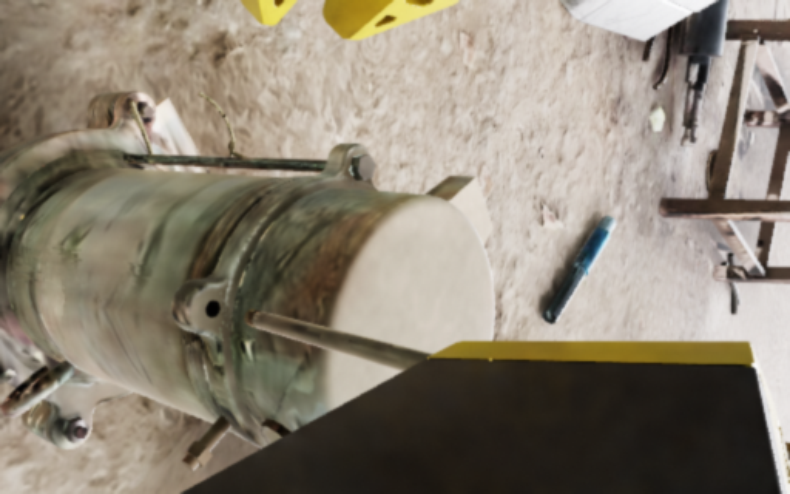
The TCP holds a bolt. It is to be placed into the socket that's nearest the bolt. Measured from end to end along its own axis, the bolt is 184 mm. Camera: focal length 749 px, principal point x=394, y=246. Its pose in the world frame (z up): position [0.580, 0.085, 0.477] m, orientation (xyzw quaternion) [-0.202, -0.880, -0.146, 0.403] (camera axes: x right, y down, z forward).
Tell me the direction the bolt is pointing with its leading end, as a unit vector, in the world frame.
[-0.25, 0.21, -0.95]
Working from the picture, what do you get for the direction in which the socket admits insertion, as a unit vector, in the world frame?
[0.00, 0.00, -1.00]
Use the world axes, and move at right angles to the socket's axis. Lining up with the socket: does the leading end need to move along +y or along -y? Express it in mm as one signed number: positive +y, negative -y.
1.3
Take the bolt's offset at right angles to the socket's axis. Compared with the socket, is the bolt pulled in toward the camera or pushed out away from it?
Pulled in
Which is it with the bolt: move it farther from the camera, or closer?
Move it farther from the camera, 1.7 mm.
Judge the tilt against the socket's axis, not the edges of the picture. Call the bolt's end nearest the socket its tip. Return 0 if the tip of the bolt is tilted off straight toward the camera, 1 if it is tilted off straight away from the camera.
1
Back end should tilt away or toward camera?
away
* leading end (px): x=251, y=317
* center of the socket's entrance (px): x=212, y=308
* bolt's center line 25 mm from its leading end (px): x=283, y=326
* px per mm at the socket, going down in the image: 3.0
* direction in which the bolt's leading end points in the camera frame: [-0.53, -0.02, 0.85]
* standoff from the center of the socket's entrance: 21.9 mm
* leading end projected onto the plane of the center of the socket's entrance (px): x=208, y=307
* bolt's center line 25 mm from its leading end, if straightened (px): x=306, y=330
